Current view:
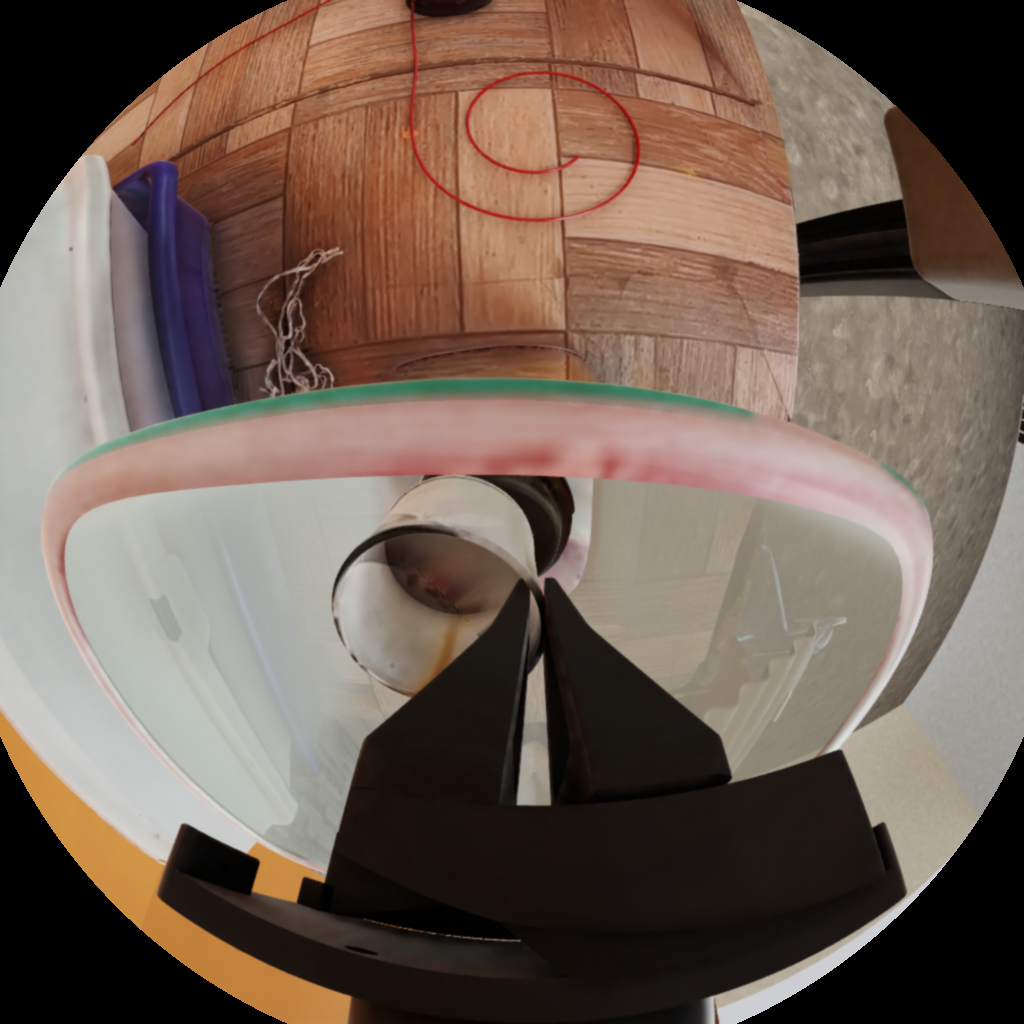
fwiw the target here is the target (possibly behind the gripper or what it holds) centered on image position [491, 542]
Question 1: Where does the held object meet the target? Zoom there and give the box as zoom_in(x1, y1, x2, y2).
zoom_in(260, 380, 610, 730)
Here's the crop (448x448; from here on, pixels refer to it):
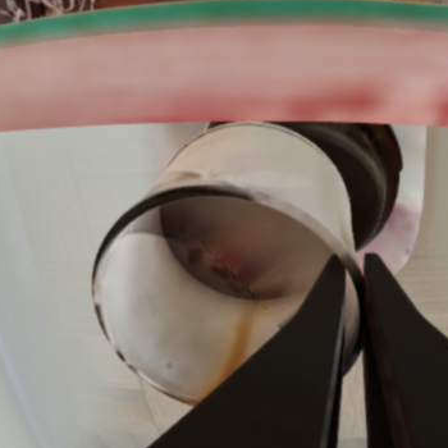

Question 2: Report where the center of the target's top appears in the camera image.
(296, 208)

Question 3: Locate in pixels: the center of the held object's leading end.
(252, 217)

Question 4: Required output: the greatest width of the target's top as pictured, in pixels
128 px

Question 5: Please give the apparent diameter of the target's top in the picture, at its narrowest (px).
113 px

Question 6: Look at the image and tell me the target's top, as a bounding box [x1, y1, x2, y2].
[232, 147, 360, 260]

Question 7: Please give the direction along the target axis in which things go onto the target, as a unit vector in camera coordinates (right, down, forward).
[-0.02, -0.41, 0.91]

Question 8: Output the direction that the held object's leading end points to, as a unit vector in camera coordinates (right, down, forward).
[-0.02, -0.33, 0.94]

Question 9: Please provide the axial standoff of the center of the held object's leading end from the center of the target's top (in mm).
21 mm

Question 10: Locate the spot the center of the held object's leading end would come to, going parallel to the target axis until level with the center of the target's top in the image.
(258, 188)

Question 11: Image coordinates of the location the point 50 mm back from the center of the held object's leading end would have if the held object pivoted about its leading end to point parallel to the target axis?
(231, 321)

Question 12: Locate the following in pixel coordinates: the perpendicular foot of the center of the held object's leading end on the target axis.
(294, 238)

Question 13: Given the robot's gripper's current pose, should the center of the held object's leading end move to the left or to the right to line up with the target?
right

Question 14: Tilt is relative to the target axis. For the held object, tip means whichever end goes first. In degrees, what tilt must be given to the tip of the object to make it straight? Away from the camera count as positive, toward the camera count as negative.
-5°

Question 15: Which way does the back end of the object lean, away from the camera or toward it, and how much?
Toward the camera, 5 degrees.

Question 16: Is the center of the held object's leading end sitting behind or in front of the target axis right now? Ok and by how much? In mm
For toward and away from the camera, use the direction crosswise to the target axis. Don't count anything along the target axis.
in front, 6 mm

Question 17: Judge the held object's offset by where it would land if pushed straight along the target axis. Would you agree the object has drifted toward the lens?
Yes

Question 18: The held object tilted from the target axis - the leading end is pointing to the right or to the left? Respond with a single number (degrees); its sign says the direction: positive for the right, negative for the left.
1
